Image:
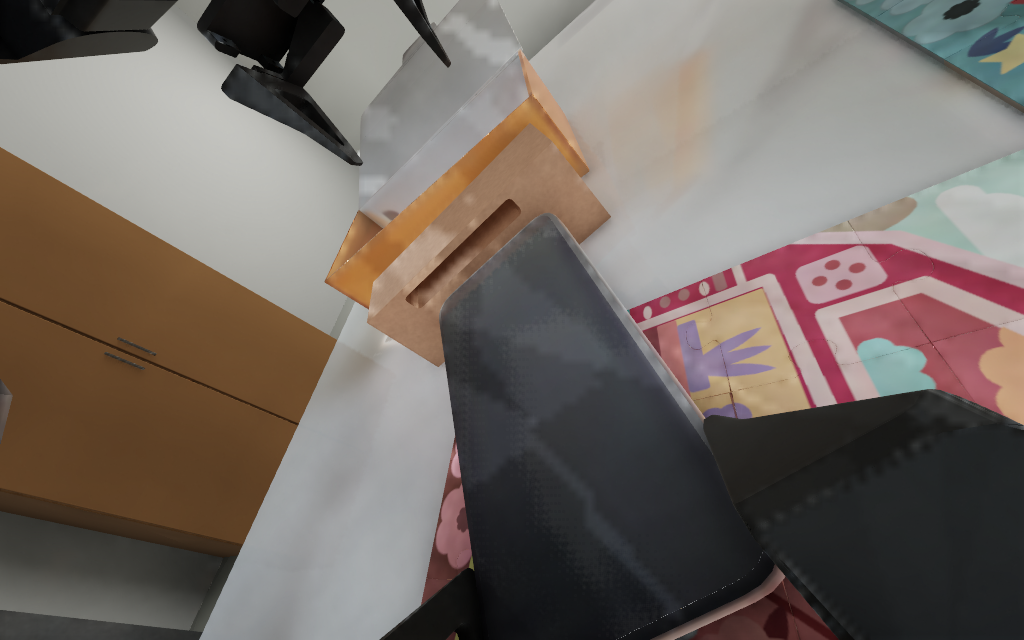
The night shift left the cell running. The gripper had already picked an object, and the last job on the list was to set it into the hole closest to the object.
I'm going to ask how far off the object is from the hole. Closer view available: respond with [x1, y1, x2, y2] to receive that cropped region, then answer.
[130, 60, 710, 640]
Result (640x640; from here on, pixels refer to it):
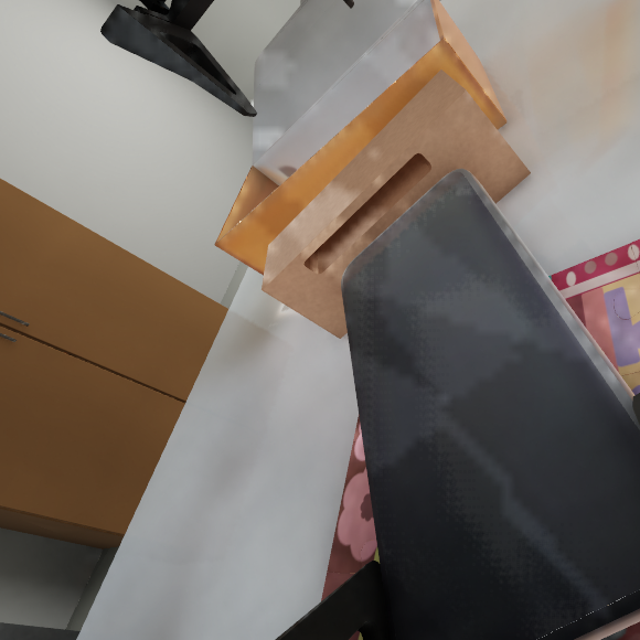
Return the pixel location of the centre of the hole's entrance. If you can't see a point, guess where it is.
(365, 217)
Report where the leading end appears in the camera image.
(402, 224)
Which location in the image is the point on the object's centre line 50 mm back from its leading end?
(425, 286)
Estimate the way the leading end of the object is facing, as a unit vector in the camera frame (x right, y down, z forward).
[-0.22, -0.62, 0.76]
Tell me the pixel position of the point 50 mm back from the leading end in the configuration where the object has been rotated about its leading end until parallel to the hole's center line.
(422, 280)
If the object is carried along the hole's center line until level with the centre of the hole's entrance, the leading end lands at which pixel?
(399, 214)
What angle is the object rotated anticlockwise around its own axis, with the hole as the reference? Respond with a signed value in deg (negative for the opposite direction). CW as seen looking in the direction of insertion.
0
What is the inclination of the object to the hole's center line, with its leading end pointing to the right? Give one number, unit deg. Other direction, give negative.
-1
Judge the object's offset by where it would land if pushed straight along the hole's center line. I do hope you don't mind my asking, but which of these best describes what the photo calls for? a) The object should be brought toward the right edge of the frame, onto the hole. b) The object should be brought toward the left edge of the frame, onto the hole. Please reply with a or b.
b
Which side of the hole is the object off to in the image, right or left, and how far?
Right, 17.1 mm
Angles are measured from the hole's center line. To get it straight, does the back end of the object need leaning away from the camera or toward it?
Toward the camera
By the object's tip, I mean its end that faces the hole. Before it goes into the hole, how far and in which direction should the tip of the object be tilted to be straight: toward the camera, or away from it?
4° away from the camera
